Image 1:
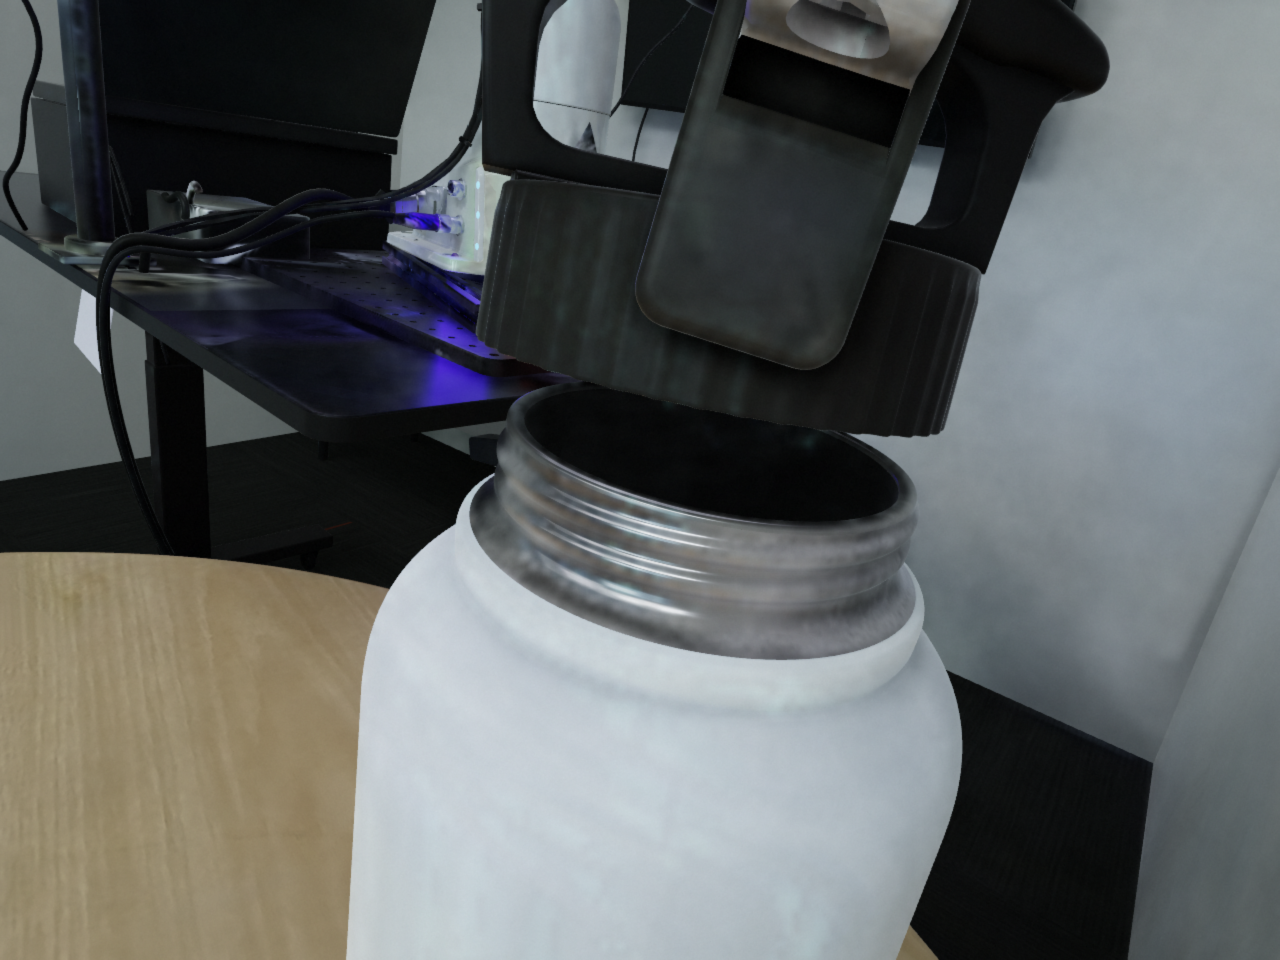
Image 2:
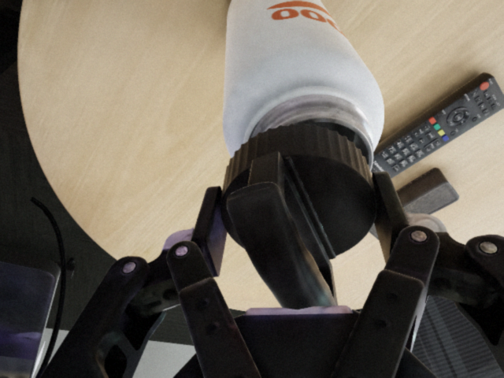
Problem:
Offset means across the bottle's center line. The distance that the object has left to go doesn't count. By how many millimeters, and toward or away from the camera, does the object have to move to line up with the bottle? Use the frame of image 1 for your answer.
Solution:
9.9 mm toward the camera.

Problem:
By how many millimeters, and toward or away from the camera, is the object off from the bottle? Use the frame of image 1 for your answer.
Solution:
9.9 mm away from the camera.

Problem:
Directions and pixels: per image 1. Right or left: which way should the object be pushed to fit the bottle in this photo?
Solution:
It should be pushed to the right.

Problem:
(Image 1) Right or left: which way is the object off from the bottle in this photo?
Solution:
It's off to the left.

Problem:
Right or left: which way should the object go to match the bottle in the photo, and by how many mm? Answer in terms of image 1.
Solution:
Right, 2.7 mm

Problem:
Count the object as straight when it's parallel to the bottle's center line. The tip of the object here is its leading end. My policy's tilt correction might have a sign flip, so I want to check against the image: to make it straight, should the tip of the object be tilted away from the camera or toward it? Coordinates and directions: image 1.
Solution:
The tip should be tilted away from the camera.

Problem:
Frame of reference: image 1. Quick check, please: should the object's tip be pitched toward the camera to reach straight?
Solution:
No
